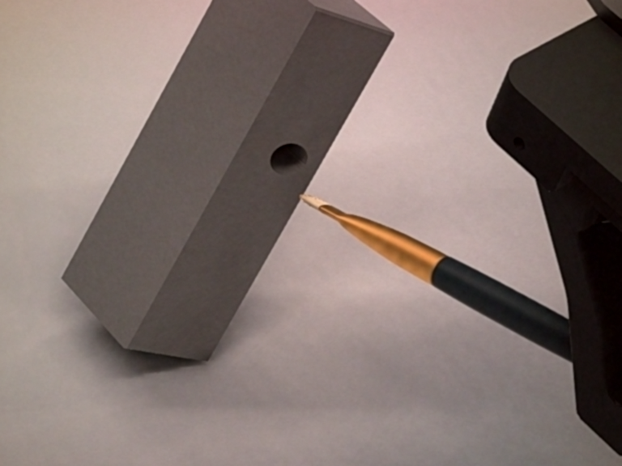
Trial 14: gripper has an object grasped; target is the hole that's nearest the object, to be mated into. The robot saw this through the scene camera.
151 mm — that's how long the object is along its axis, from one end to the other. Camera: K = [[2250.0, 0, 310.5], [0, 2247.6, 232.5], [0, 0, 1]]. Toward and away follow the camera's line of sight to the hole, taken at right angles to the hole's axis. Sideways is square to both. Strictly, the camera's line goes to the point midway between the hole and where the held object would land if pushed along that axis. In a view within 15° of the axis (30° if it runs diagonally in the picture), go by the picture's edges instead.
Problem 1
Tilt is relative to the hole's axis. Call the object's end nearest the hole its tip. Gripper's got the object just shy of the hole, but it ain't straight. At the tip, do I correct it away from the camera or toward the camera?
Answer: Away
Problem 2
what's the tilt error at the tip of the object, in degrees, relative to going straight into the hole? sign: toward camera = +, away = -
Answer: +4.8°
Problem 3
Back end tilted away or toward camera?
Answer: away
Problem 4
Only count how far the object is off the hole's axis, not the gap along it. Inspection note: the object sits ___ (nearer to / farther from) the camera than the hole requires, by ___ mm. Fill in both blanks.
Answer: Nearer to, 1 mm
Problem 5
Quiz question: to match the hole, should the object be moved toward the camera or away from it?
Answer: Away from it
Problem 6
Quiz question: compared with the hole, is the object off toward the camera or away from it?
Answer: Toward it
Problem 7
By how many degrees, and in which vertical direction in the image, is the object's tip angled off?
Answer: 11.9° down
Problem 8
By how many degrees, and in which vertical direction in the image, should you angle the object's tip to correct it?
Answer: 11.9° up
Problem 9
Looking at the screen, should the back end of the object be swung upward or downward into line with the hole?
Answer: downward
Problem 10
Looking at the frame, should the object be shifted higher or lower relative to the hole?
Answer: Higher
